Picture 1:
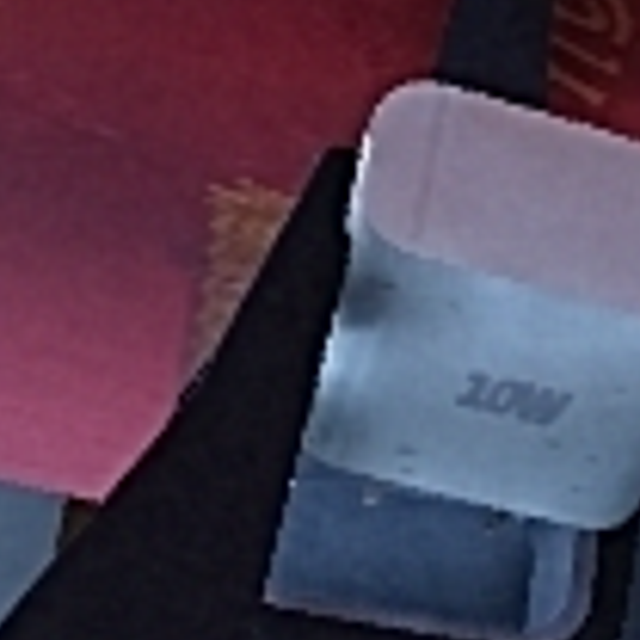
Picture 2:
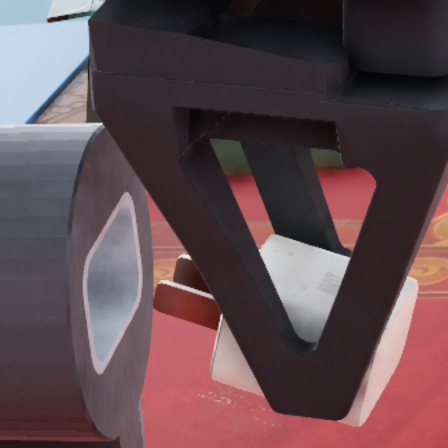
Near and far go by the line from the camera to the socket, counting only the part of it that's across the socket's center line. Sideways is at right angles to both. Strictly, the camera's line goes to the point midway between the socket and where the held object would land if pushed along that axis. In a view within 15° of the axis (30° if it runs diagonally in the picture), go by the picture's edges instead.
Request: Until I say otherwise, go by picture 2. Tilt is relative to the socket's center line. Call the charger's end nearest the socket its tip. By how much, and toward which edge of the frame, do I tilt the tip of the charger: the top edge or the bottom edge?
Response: 17.6° toward the bottom edge

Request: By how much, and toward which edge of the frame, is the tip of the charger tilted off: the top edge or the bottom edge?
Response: 17.6° toward the top edge

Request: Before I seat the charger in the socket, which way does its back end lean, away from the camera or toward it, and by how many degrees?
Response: Away from the camera, by 2.6 degrees.

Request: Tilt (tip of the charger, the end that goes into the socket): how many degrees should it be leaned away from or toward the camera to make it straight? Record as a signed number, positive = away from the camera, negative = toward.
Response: 2.6°
